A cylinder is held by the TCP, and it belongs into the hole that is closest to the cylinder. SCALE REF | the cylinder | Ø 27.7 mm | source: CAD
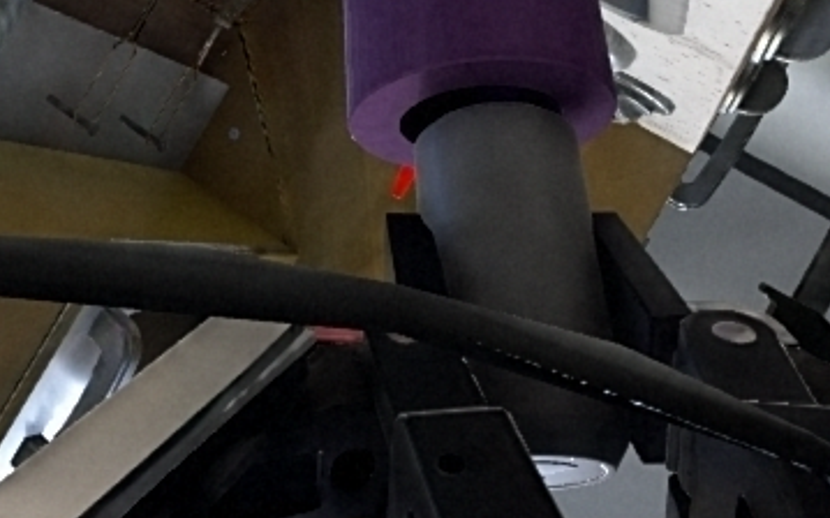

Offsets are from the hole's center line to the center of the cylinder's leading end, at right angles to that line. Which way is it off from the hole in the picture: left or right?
Right

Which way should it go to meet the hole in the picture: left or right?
Left

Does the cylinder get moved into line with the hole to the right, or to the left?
left

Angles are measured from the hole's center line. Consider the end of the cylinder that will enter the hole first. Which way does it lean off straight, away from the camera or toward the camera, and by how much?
Away from the camera, 6°

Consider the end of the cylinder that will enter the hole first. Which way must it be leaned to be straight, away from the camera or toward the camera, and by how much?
Toward the camera, 6°

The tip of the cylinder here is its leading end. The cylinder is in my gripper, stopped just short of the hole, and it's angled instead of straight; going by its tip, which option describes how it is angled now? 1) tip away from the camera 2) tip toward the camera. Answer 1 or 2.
1

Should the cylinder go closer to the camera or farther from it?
Farther
